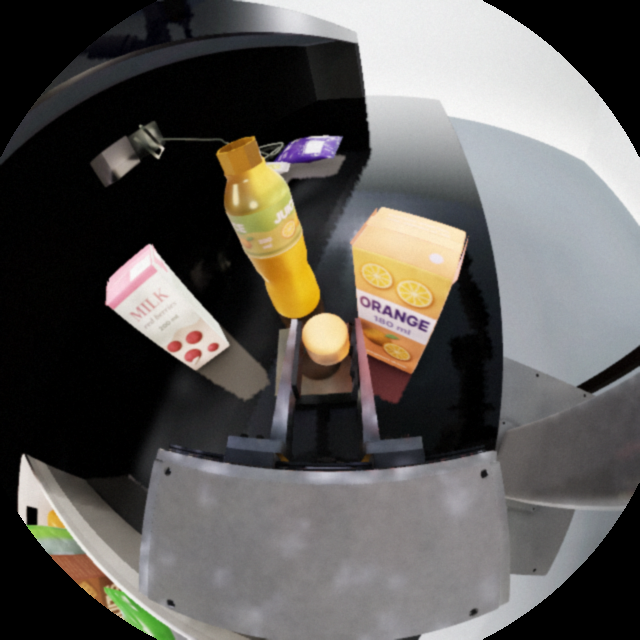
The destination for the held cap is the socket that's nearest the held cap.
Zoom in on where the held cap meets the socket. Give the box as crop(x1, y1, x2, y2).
crop(260, 280, 390, 410)
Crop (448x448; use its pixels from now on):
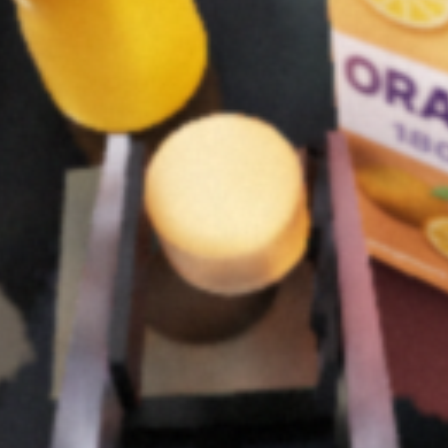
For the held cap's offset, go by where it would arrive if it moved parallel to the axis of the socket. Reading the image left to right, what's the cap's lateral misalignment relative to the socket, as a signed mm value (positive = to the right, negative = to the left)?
+9.8 mm
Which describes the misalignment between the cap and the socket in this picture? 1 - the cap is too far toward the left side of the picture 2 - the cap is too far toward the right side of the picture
2
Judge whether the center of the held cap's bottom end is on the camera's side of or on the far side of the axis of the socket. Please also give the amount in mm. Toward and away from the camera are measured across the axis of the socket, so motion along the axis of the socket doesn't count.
1.9 mm to the far side
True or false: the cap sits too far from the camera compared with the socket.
True
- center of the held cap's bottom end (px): (234, 222)
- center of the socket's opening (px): (203, 270)
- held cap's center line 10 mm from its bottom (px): (228, 202)
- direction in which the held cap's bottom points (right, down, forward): [0.16, 0.47, 0.87]
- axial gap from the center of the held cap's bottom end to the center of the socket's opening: 12.5 mm
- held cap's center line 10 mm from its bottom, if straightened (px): (227, 199)
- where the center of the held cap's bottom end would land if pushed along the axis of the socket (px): (242, 246)
